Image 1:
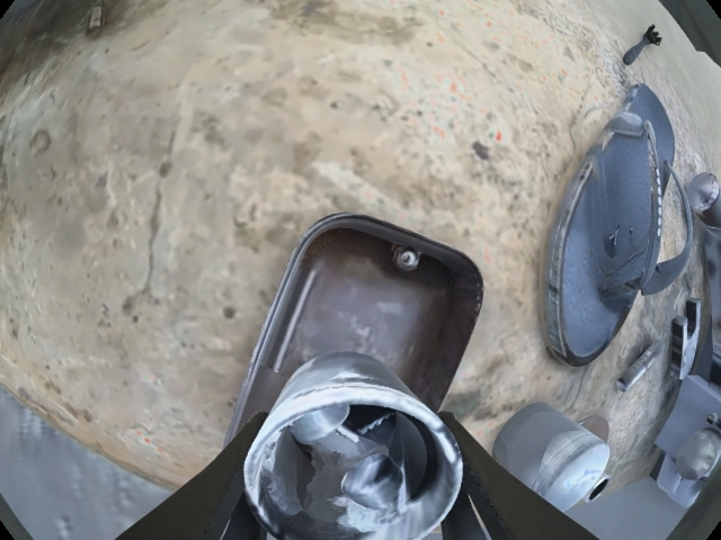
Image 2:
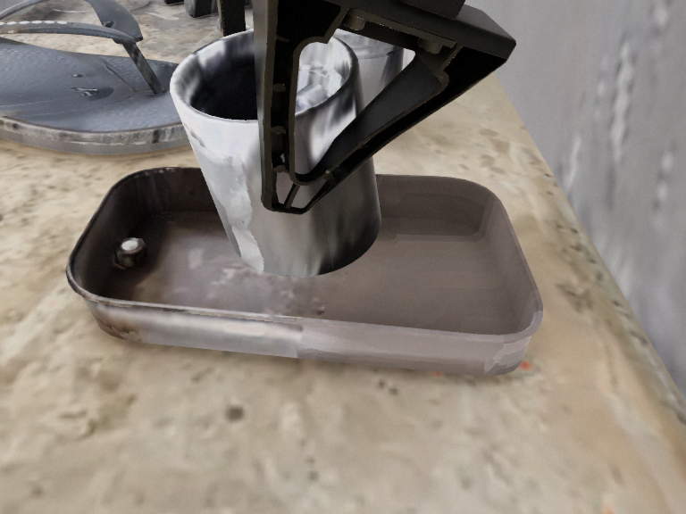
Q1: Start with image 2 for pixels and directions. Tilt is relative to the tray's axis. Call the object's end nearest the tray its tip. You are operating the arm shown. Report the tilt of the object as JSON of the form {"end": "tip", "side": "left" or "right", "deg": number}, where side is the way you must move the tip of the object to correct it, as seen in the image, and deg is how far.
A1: {"end": "tip", "side": "left", "deg": 8}
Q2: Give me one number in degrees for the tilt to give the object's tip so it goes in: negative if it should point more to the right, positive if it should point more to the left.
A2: +8°
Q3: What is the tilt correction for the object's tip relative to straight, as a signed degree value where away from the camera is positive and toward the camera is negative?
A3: -9°
